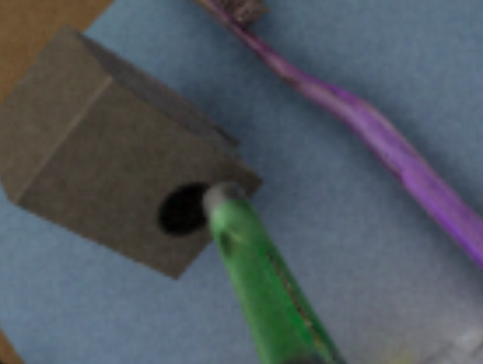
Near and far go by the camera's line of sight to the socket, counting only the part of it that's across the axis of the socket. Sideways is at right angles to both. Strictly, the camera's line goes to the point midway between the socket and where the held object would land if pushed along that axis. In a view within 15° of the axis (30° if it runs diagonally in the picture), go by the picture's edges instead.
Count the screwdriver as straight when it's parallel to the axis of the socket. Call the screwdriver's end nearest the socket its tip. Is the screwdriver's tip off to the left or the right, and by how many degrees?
The right, 9°
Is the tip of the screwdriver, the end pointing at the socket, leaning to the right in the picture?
Yes
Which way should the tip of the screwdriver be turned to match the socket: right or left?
Left
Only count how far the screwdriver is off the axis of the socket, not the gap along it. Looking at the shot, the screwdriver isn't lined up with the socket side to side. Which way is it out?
Right
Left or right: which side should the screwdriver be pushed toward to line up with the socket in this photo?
left
